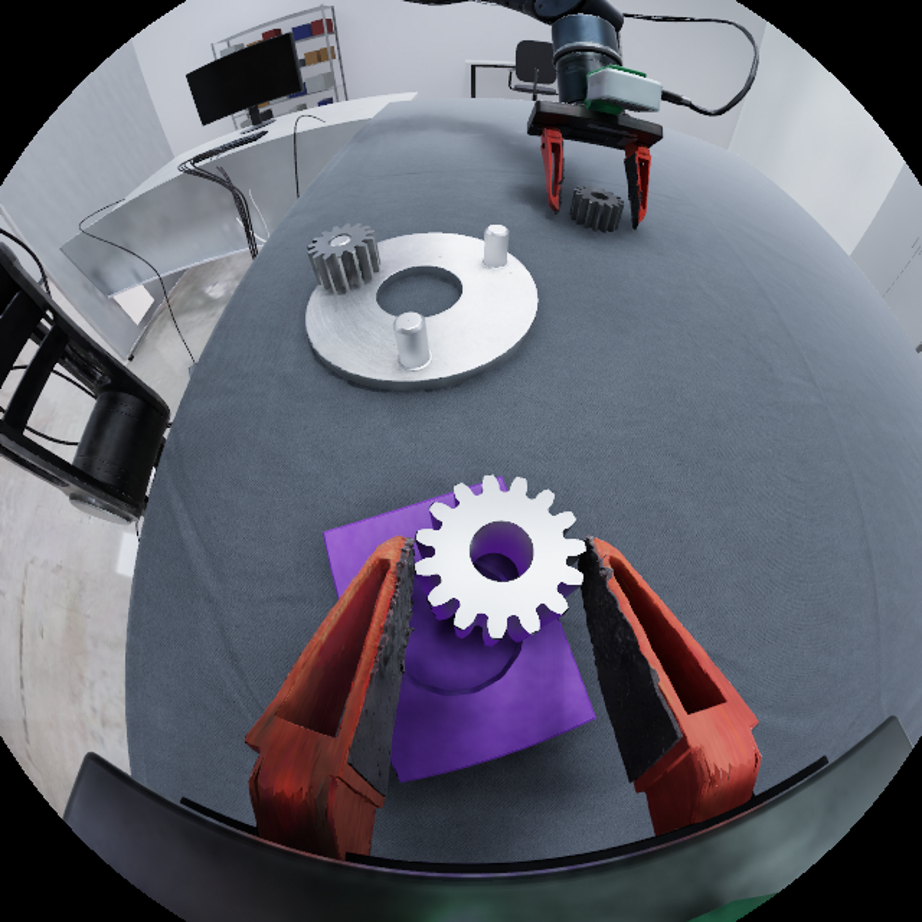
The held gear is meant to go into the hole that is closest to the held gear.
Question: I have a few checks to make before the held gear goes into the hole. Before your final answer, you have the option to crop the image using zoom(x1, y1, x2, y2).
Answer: zoom(270, 370, 710, 810)
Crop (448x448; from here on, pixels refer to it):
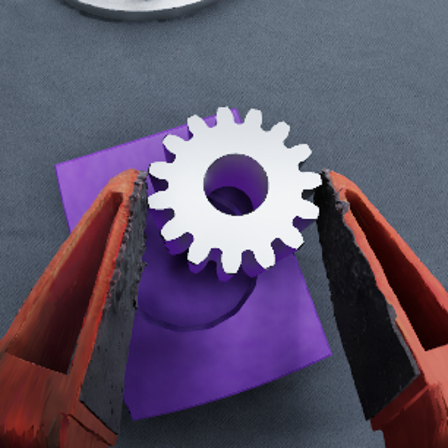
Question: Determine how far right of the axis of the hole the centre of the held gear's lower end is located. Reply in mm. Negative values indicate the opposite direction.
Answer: 13
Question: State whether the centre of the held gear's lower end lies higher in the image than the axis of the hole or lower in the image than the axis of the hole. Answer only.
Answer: higher
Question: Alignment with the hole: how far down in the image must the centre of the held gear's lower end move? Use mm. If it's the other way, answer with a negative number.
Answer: 15
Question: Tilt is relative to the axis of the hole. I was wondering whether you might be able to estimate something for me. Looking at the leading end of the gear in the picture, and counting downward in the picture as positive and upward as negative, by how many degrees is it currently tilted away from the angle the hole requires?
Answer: +6.8°
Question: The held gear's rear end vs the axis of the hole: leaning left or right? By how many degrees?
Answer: 0.2 deg right
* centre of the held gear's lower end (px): (228, 210)
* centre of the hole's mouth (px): (185, 260)
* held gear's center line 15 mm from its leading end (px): (232, 196)
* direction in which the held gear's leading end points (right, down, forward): [0.01, 0.53, 0.85]
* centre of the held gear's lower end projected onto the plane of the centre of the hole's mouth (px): (226, 212)
